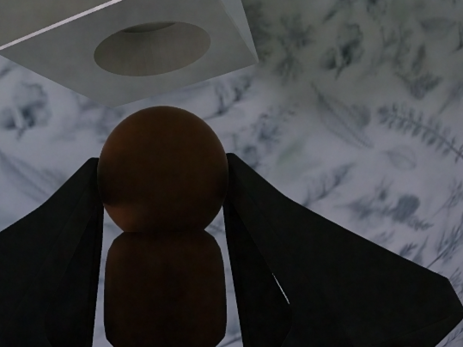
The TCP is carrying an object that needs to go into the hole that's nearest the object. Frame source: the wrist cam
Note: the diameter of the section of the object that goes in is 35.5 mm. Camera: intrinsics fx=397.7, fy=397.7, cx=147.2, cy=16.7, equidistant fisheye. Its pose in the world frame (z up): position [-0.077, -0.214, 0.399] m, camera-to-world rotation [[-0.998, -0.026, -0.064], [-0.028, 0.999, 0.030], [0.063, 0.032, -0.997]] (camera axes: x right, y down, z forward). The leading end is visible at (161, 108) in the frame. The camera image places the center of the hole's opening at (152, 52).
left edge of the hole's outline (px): (94, 61)
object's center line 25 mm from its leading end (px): (163, 195)
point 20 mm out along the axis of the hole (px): (162, 113)
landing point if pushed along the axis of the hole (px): (152, 51)
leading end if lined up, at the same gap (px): (161, 108)
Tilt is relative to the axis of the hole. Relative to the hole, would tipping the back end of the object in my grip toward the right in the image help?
Yes
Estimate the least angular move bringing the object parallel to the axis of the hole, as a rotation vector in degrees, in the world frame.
[3, -3, 6]
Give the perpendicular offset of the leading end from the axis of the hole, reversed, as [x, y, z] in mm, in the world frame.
[-0.3, 0.4, -0.7]
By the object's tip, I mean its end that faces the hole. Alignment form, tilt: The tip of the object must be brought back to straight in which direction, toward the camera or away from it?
The tip must be brought back 2° away from the camera.
